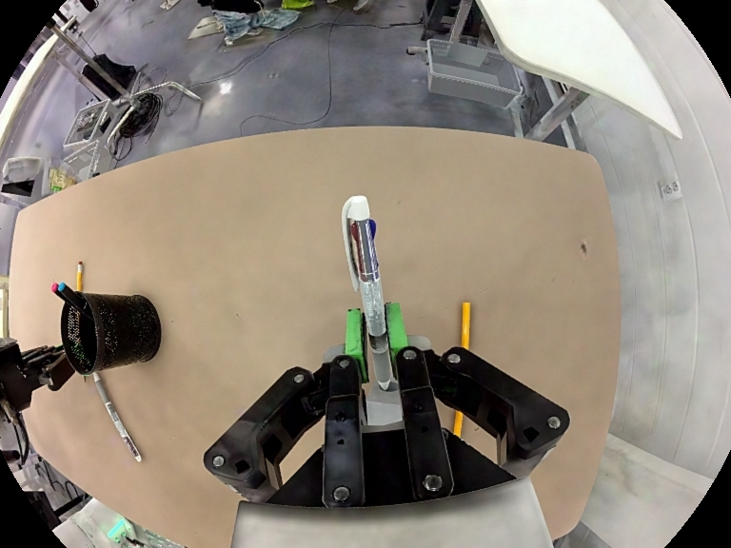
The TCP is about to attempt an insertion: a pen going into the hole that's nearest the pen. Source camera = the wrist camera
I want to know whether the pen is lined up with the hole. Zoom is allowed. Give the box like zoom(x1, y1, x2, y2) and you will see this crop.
zoom(330, 330, 430, 430)
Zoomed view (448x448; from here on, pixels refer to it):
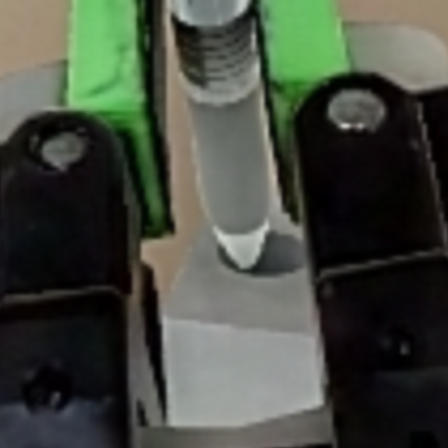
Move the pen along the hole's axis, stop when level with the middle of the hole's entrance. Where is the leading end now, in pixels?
(245, 272)
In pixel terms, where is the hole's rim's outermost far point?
(264, 231)
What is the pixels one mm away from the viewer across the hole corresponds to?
2.8
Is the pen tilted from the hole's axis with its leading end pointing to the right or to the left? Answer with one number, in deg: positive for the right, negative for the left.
+5
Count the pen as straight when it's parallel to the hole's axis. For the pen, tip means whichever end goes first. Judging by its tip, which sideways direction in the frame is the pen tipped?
Right
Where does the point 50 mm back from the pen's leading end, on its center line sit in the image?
(220, 75)
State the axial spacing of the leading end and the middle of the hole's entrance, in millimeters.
2.4 mm
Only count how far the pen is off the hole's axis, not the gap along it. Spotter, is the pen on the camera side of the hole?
Yes
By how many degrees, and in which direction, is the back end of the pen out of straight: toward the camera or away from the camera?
30°, toward the camera
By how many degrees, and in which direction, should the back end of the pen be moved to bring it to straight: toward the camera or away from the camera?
30°, away from the camera
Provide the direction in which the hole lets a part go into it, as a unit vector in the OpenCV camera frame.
[-0.01, 0.99, 0.12]
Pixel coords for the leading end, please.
(246, 260)
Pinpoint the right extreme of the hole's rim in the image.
(310, 254)
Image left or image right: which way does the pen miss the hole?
Image left
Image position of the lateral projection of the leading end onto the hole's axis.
(264, 241)
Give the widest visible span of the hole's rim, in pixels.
94 px
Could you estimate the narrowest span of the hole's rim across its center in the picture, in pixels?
45 px
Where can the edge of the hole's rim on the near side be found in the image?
(262, 276)
